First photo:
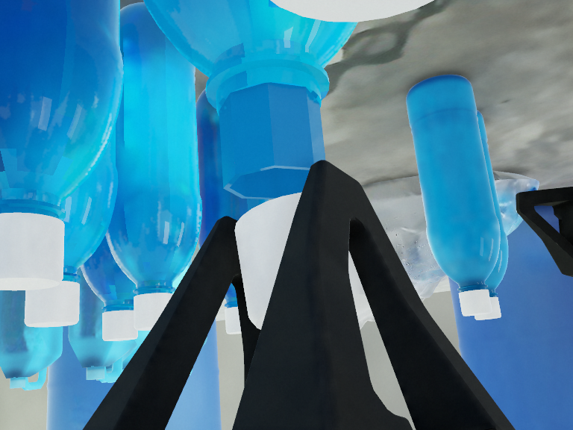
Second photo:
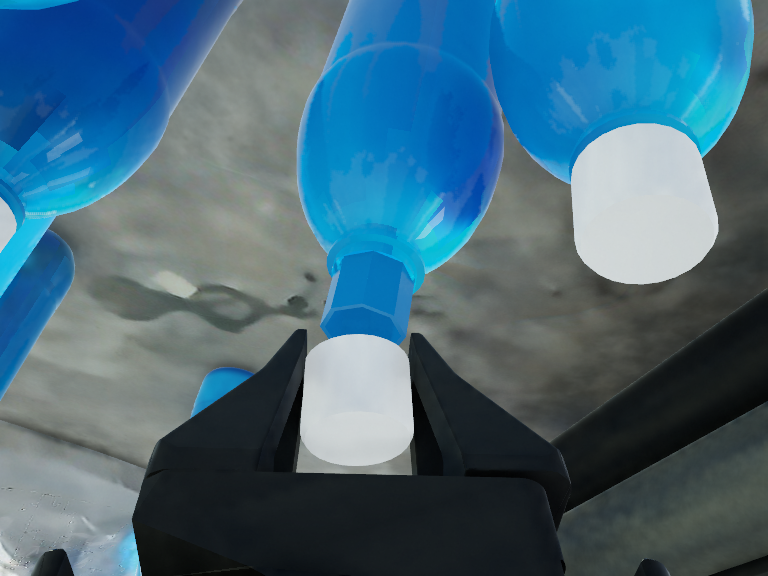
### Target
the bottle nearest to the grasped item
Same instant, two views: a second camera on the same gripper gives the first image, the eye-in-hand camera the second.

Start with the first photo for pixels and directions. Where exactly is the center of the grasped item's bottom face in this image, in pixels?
(296, 220)
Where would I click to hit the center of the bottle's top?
(275, 184)
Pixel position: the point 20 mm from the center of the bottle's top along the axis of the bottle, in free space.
(282, 264)
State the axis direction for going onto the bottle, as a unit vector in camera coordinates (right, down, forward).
[-0.08, -0.96, 0.27]
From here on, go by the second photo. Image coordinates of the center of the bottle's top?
(362, 331)
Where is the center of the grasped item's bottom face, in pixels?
(356, 367)
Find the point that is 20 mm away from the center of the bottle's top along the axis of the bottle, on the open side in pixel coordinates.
(350, 389)
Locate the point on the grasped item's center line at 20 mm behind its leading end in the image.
(357, 427)
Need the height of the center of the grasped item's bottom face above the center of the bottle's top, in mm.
8.3 mm
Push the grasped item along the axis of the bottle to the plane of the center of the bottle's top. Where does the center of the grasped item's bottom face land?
(361, 344)
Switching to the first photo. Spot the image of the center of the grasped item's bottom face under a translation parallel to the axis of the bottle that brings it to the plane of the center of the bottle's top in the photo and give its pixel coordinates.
(293, 189)
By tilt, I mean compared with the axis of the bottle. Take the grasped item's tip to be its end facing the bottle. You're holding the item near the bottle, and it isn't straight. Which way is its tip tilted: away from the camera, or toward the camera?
away
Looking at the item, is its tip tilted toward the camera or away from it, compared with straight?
away
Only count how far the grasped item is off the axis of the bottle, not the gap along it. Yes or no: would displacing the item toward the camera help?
Yes
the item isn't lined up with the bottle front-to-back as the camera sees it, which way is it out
back, away from the camera
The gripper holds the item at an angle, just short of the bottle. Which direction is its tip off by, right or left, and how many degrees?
Left, 6 degrees
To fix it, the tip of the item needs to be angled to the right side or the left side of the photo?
It needs to be angled to the right side.
